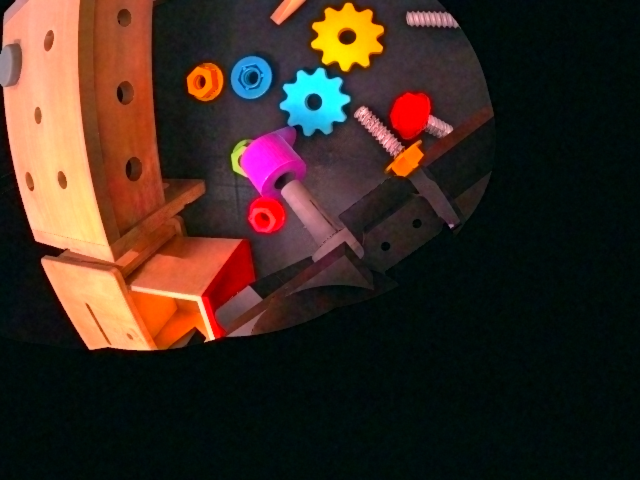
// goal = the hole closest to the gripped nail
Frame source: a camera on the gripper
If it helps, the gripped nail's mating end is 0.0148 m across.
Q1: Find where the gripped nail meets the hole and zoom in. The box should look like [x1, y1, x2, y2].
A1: [240, 150, 360, 270]
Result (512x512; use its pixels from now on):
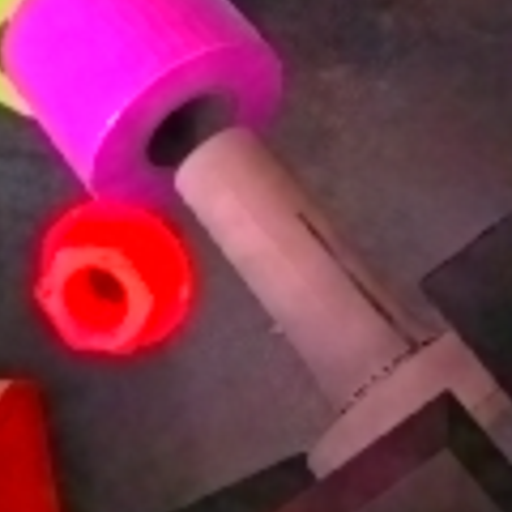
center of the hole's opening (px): (189, 131)
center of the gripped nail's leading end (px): (212, 158)
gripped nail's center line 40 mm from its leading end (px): (377, 363)
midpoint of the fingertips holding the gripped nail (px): (438, 392)
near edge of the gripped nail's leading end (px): (200, 143)
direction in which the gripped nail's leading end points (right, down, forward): [-0.61, -0.77, 0.20]
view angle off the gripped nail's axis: 67°
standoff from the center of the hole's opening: 7 mm
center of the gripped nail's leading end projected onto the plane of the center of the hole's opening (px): (186, 125)
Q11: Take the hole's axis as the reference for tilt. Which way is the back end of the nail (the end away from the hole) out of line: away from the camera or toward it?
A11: Away from the camera
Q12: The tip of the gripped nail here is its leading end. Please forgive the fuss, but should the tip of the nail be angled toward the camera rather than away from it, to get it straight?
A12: No
